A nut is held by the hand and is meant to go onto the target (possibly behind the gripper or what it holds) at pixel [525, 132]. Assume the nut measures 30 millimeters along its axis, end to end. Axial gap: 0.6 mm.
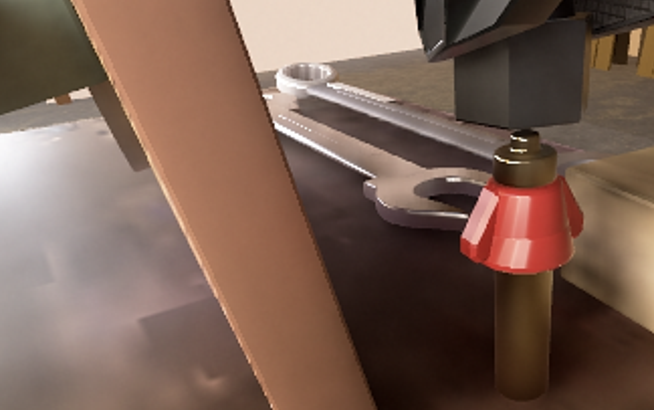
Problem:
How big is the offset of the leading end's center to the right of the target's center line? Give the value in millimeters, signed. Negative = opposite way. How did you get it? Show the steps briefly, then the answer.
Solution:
Leading end at (522, 114), target at (525, 132)
Gap along the axis ≈ 0.6 mm
Pushed straight on, it lands at (522, 118)
Its miss has a component of 2.6 px to the left
Scale that way ≈ 5.8 px/mm
Offset = 2.6 / 5.8 = 0.4 mm
So: -0.4
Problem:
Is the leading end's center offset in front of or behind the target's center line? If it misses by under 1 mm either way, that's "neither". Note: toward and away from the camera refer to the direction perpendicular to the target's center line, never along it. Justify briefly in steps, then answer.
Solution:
Leading end at (522, 114), target at (525, 132)
Gap along the axis ≈ 0.6 mm
Pushed straight on, it lands at (522, 118)
Its miss has a component of 14.2 px away from the viewer
Scale that way ≈ 1.5 px/mm
Offset = 14.2 / 1.5 = 9.5 mm
So: behind
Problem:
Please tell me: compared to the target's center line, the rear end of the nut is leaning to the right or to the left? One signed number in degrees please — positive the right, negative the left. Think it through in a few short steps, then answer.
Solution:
Leading end at (522, 114)
10 mm back along its center line: (523, 55)
If it were straight, that would be at (523, 55)
The difference has a component of 0.2 px to the right
At about 5.87 px/mm, that's 0.2 / 5.87 = 0.0 mm
Its rear end leans asin(0.0 / 10) = 0° that way
So: 0
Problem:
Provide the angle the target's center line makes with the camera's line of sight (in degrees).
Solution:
75°
